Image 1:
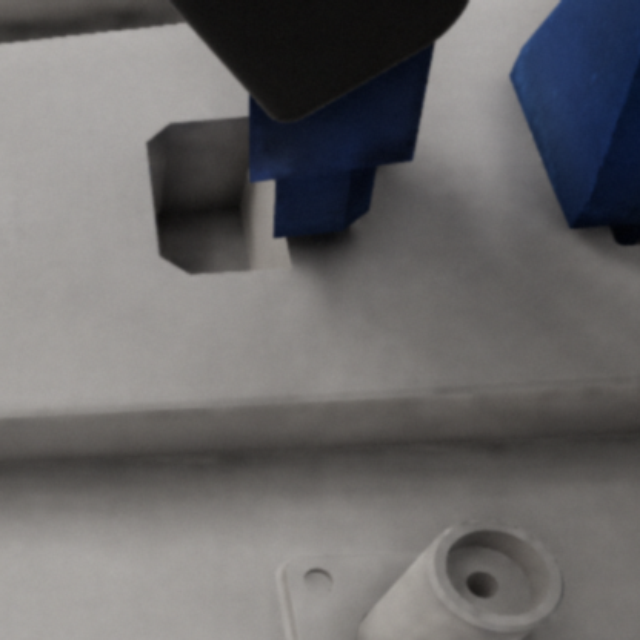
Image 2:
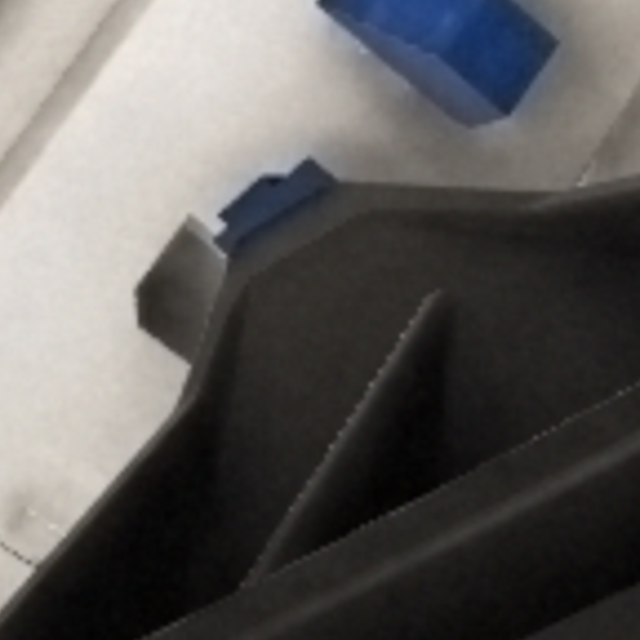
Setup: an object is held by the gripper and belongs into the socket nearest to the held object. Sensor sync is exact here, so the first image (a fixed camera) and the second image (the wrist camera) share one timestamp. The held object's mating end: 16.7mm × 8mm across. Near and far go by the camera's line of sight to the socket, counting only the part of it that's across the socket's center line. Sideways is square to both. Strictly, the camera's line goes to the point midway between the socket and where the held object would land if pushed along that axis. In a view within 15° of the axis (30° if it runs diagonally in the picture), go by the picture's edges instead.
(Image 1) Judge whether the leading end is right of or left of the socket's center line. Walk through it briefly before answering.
Leading end at (322, 166), socket at (214, 192)
Gap along the axis ≈ 2.3 mm
Pushed straight in, it lands at (315, 186)
Its miss has a component of 96.6 px right
Scale that way ≈ 10.79 px/mm
Offset = 96.6 / 10.79 = 9.0 mm
So: Right
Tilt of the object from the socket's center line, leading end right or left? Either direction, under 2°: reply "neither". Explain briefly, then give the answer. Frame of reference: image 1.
Leading end at (322, 166)
10 mm back along its center line: (330, 68)
If it were straight, that would be at (357, 66)
The difference has a component of 25.5 px left
At about 12.73 px/mm, that's 25.5 / 12.73 = 2.0 mm
Its back end leans asin(2.0 / 10) = 12° that way, so its leading end points right
So: Right
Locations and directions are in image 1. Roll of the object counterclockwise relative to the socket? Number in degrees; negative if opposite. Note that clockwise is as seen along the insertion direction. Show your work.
Across its leading end, its midline runs from (276, 172) to (369, 160)
Matched to the socket, that would run from (276, 177) to (368, 155)
So it's rolled about 10° clockwise
So: -10
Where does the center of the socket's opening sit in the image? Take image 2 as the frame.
(230, 319)
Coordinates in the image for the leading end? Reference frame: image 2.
(298, 247)
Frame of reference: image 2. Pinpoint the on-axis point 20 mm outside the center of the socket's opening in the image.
(328, 363)
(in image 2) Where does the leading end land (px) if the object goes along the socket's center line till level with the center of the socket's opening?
(287, 243)
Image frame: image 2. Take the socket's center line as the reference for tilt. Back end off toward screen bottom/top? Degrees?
Toward screen bottom, 11°
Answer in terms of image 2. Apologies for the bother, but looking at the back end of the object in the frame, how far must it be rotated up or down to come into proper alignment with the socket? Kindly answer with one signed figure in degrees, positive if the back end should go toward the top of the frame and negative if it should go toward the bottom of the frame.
+11°
